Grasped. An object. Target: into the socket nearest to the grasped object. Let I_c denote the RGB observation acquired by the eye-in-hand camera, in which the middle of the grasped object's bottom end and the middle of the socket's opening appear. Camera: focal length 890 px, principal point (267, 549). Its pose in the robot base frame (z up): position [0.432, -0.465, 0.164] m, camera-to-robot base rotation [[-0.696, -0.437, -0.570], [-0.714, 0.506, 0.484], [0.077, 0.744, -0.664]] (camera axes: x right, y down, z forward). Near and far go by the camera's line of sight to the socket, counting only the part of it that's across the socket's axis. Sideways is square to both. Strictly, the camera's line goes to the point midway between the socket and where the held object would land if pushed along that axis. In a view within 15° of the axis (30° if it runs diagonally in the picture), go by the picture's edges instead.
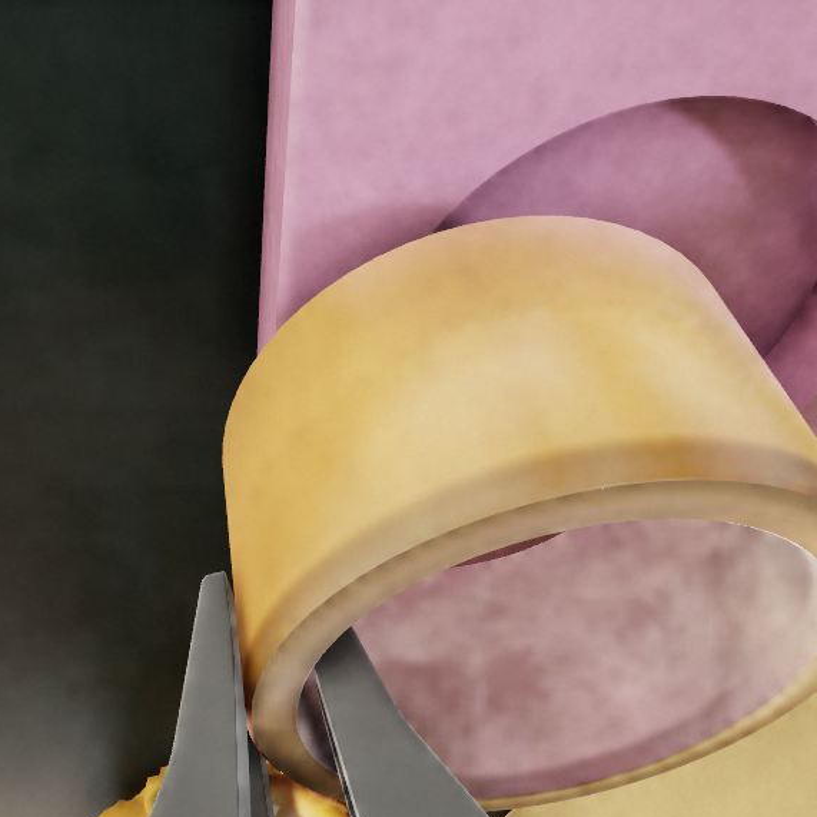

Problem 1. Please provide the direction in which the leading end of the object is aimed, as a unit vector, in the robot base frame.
[0.05, -0.02, -1.00]

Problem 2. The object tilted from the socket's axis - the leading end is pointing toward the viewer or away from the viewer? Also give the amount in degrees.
Toward, 3°

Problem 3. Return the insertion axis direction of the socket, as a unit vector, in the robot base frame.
[0.00, 0.00, -1.00]

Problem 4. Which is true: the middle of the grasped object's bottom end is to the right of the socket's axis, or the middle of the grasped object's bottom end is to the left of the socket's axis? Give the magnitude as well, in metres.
Left, 0.0266 m

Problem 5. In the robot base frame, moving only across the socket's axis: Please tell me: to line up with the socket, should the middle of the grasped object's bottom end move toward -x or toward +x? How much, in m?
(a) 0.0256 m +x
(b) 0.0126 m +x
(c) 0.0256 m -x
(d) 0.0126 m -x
d
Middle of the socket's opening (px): (614, 355)
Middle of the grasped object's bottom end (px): (470, 441)
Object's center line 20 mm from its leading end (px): (501, 532)
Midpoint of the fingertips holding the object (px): (262, 581)
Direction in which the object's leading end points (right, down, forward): [-0.09, -0.78, 0.62]
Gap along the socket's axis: 0.0112 m
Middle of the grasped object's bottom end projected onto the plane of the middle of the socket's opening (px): (456, 399)
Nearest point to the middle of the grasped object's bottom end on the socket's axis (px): (637, 396)
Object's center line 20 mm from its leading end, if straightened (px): (500, 528)
